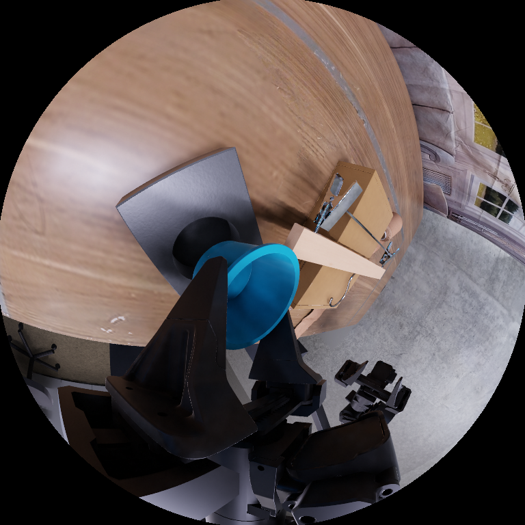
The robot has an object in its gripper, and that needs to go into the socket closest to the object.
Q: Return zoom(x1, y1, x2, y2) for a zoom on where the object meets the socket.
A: zoom(110, 170, 310, 370)
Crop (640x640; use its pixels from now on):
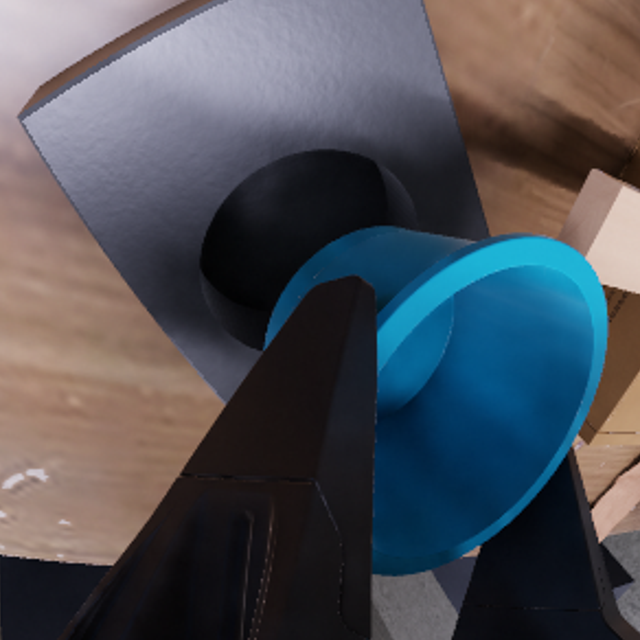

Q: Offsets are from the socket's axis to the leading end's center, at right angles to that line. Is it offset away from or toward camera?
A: Away

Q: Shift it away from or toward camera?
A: Toward

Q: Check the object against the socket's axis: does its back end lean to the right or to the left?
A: right

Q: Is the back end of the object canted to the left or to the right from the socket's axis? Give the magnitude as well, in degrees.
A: 13° right
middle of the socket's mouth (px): (314, 261)
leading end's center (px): (366, 335)
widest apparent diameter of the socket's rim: 230 px
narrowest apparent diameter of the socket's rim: 193 px
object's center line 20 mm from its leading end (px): (416, 373)
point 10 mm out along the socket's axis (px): (325, 278)
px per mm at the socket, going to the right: 3.6
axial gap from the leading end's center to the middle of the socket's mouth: 31 mm
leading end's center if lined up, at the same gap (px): (352, 322)
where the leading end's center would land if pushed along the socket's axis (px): (327, 273)
